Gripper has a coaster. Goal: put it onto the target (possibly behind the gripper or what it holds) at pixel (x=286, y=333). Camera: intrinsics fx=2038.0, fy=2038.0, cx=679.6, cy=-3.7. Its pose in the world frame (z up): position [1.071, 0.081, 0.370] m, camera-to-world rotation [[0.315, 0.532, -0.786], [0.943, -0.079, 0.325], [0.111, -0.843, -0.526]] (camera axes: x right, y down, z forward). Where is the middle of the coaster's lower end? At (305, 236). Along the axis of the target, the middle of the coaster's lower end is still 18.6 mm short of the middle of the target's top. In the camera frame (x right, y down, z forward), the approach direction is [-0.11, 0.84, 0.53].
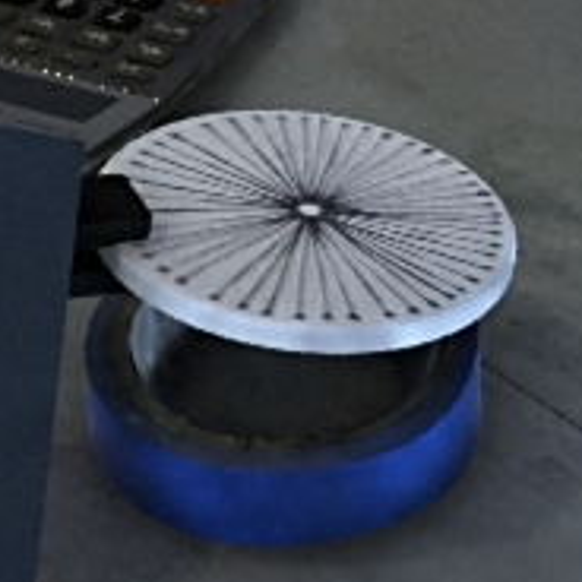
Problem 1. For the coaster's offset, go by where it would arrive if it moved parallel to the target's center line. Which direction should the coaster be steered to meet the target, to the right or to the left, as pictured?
It should be steered to the left.
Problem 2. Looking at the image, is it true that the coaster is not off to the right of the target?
No
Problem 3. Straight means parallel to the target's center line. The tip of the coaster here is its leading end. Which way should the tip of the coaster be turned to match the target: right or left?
Right
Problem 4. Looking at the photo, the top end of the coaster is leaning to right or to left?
right
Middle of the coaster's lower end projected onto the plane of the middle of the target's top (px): (304, 293)
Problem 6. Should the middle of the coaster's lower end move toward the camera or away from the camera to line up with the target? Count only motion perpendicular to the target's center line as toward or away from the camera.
Toward
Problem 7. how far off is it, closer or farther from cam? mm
farther, 15.0 mm
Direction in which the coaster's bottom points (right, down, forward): [-0.21, 0.90, 0.39]
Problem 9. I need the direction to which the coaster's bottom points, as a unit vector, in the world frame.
[0.11, -0.14, -0.98]
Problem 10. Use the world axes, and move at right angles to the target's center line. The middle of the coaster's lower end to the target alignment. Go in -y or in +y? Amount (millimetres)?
6.8 mm -y
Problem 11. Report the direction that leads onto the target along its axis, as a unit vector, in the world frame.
[0.00, 0.00, -1.00]
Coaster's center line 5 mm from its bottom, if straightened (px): (306, 220)
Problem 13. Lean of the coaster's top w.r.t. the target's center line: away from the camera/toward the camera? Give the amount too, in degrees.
7.5 deg away
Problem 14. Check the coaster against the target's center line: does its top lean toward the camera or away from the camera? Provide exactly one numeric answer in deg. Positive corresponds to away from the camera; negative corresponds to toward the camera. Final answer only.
7.5
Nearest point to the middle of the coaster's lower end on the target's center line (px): (287, 275)
